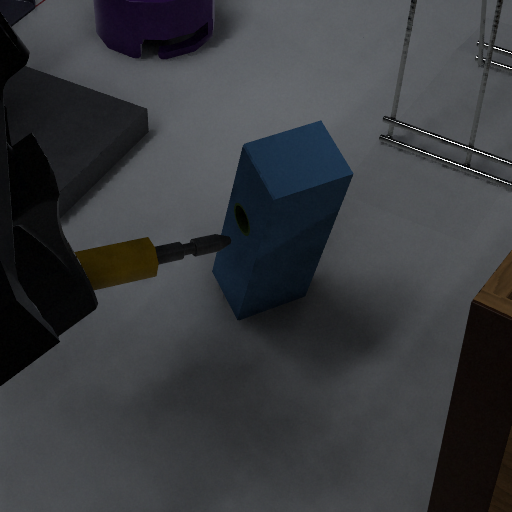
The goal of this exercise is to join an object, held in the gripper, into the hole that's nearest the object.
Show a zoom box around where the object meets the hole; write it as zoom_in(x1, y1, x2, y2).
zoom_in(140, 150, 300, 310)
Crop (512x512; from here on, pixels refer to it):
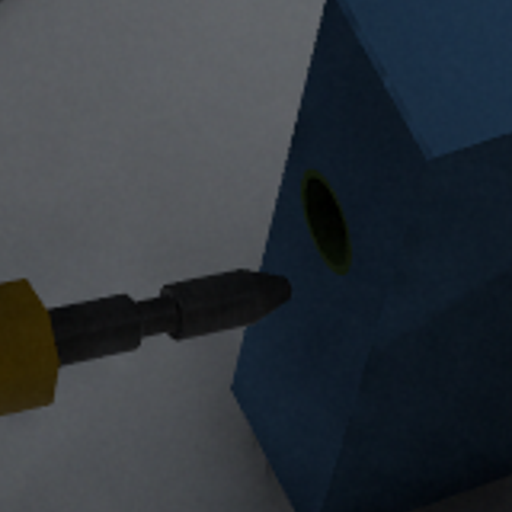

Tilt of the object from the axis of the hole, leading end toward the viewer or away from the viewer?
away

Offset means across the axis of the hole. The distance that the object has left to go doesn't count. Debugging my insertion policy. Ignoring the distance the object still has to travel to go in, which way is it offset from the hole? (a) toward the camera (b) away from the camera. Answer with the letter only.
a

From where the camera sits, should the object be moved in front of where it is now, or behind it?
behind

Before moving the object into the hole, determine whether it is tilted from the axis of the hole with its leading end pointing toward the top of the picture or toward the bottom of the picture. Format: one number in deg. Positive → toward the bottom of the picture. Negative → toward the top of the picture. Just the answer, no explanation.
+6

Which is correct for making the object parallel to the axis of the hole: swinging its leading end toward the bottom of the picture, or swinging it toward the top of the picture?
up

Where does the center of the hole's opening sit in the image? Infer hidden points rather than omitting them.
[326, 222]

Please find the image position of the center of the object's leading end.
[287, 287]

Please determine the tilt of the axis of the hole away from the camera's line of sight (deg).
70

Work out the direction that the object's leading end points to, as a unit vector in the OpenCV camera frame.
[0.87, -0.19, 0.45]

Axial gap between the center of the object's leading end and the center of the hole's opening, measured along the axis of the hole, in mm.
8.7 mm

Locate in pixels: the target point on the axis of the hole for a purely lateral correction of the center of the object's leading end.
[253, 246]

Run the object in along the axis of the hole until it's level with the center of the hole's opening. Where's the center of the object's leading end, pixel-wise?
[361, 263]
